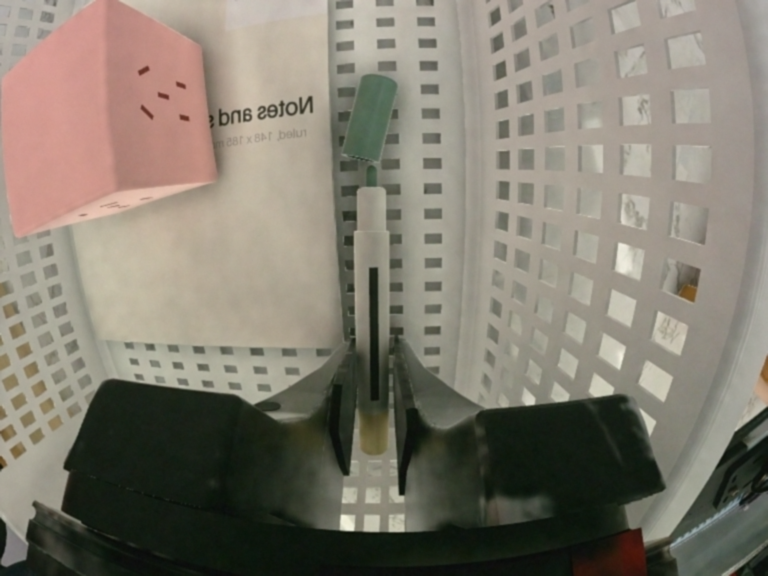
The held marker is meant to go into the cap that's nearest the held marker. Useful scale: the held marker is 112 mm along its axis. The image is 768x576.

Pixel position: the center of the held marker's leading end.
(371, 165)
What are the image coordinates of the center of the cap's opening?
(360, 158)
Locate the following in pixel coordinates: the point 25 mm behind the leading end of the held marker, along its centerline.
(371, 236)
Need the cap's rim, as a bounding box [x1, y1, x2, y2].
[346, 155, 374, 161]
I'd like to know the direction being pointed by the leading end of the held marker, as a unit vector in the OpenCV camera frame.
[0.00, -0.98, -0.19]
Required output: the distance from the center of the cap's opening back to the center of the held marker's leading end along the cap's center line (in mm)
1.6
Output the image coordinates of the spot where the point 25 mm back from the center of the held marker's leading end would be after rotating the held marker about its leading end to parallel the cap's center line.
(355, 234)
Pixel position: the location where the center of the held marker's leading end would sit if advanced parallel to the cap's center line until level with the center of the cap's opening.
(372, 161)
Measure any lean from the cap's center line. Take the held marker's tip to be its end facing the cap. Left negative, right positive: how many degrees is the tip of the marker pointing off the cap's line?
-13°
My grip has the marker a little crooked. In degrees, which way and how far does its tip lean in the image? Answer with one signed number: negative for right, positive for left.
13°
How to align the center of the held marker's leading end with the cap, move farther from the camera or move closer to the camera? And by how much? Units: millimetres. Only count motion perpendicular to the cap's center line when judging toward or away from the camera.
Hard to tell from this view: somewhere between 9.0 mm closer and 10.0 mm farther. A closer look or another angle would help.
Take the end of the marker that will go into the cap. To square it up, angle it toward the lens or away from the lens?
Toward the lens
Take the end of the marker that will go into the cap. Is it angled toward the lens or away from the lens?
Away from the lens
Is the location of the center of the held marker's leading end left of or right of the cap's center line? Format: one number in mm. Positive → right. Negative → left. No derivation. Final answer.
4.3
